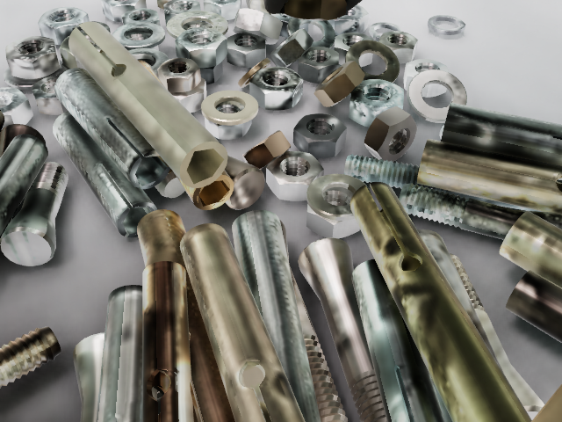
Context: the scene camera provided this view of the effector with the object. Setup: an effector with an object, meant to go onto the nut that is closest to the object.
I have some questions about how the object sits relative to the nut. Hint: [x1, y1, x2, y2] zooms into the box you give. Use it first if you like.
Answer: [150, 0, 390, 240]
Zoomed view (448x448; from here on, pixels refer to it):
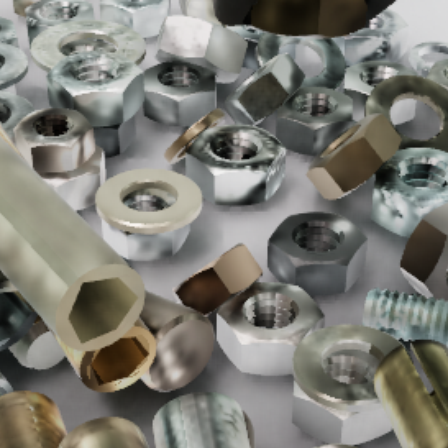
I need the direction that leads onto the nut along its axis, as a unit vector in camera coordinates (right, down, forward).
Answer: [-0.01, 0.72, 0.69]
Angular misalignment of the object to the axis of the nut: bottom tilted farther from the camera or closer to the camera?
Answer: Closer
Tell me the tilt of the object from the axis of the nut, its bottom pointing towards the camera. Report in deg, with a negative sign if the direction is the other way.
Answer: 15
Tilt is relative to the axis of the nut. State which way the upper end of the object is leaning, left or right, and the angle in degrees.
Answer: Right, 2 degrees
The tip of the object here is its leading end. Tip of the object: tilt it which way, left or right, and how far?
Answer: 2° to the right
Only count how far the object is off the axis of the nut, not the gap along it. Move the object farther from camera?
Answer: No
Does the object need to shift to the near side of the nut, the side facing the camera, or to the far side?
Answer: near
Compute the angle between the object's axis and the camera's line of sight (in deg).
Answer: 79
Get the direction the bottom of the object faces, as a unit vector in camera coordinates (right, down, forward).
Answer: [-0.06, 0.87, 0.49]
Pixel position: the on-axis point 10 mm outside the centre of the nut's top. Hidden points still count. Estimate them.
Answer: (322, 176)
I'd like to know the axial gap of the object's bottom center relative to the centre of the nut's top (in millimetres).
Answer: 29.6
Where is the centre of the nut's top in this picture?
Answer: (318, 236)
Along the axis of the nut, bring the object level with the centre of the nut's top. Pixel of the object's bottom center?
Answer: (290, 217)
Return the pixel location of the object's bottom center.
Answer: (299, 26)
